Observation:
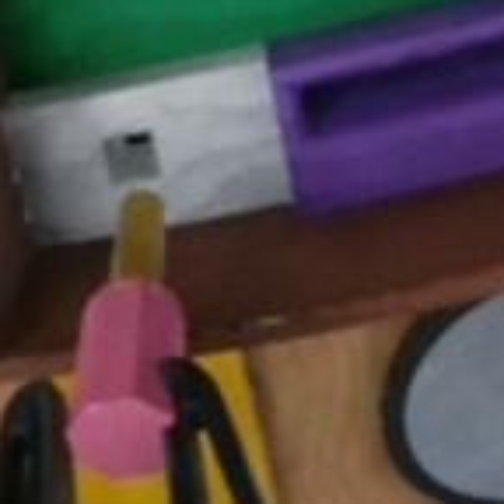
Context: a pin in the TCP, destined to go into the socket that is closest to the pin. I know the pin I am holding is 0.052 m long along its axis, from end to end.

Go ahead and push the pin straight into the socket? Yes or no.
No. Swing the pin's tail end 3° to the left and 5° nearer to the camera, pivoting on its leading end. Shift the pin 2.3 mm to the left and 2.5 mm further from the camera. Then push it straight in.
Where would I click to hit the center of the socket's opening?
[134, 159]
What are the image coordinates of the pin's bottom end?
[142, 198]
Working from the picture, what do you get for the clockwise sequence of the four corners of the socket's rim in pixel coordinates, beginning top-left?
[103, 140], [153, 131], [164, 177], [115, 186]
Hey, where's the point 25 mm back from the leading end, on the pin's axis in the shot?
[135, 296]
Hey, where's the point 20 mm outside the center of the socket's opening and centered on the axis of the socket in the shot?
[123, 210]
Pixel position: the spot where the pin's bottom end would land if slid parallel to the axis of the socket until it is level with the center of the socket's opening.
[150, 147]
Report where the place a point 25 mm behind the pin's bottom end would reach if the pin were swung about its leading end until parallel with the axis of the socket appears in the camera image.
[128, 280]
